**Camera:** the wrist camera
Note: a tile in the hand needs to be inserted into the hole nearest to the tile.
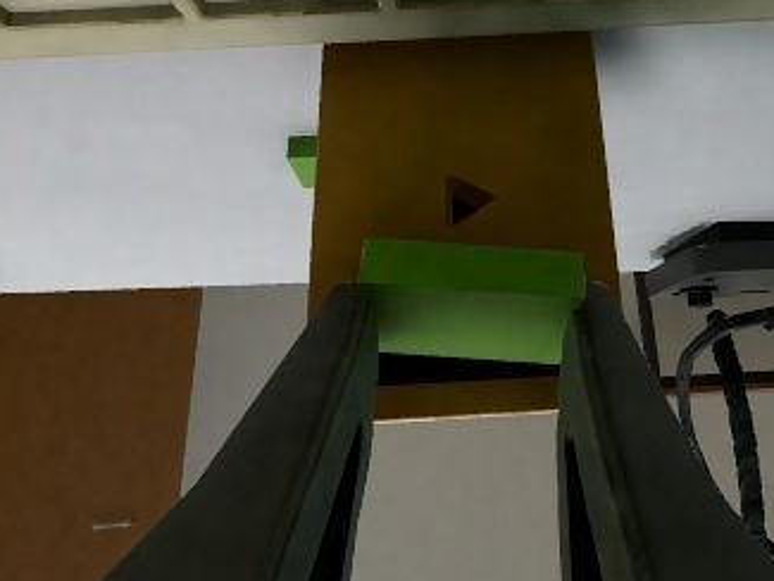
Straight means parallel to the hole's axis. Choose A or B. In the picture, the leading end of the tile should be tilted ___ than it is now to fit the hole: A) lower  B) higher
B
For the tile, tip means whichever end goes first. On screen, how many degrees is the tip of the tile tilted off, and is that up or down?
12.0°, down
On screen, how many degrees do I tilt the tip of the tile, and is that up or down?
12.0°, up
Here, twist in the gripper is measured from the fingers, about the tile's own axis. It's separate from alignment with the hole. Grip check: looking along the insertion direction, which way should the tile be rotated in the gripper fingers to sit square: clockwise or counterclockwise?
Counterclockwise
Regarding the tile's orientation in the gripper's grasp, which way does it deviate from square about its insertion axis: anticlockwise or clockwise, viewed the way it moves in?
Clockwise
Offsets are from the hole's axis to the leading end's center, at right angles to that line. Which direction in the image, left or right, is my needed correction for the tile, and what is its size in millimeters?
Left, 0.6 mm
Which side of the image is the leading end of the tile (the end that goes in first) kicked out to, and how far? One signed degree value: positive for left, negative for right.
3.6°
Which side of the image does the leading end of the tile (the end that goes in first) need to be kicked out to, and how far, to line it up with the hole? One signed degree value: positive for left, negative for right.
-3.6°
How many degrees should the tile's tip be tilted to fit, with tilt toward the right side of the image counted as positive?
3.6°
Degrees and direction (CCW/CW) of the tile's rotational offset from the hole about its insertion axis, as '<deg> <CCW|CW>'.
6.3 CW
